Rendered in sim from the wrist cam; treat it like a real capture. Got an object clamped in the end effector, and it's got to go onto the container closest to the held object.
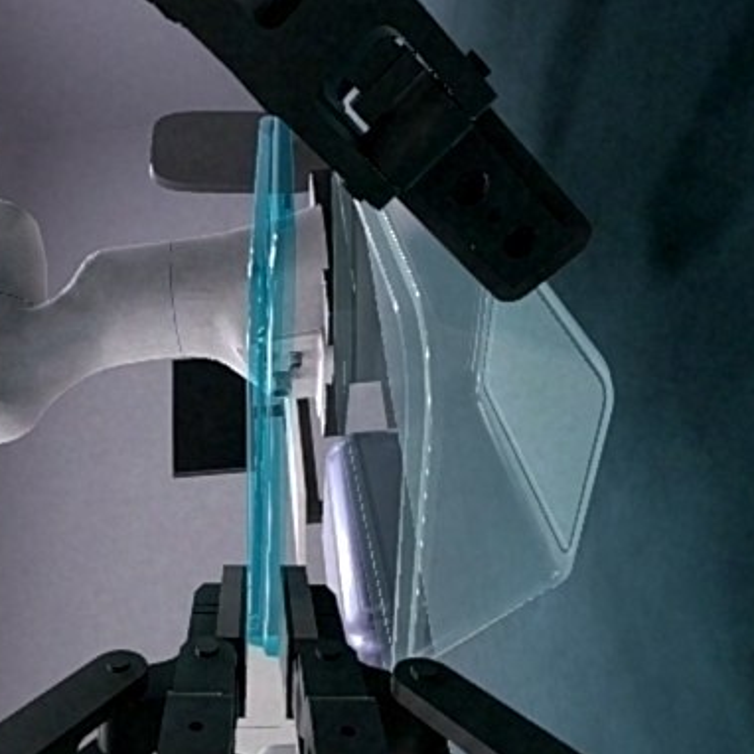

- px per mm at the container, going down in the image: 3.4

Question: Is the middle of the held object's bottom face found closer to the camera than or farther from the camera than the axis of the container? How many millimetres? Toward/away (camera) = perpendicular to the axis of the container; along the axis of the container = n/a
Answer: Hard to tell from this view: somewhere between 10 mm closer and 11 mm farther. A closer look or another angle would help.
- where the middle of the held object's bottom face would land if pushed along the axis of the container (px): (360, 365)

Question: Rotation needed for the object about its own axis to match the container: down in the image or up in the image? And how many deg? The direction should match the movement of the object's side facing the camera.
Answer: 1° down

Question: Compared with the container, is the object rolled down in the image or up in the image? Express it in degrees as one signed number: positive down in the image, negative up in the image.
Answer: -1
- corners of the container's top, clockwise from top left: (332, 133), (413, 345), (391, 707), (336, 421)
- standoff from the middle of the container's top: 21 mm
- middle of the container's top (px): (360, 397)
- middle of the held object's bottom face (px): (285, 372)
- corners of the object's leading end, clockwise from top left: (289, 90), (298, 276), (279, 706), (279, 411)
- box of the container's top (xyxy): [332, 133, 413, 707]

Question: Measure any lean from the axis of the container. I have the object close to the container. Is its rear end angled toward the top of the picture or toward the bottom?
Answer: Top

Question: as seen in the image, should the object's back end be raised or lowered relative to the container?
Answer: it should be lowered.
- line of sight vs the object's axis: 89°
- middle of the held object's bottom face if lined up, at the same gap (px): (286, 404)

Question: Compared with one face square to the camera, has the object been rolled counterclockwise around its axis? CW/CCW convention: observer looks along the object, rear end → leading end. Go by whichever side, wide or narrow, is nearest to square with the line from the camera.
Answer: no
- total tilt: 6°
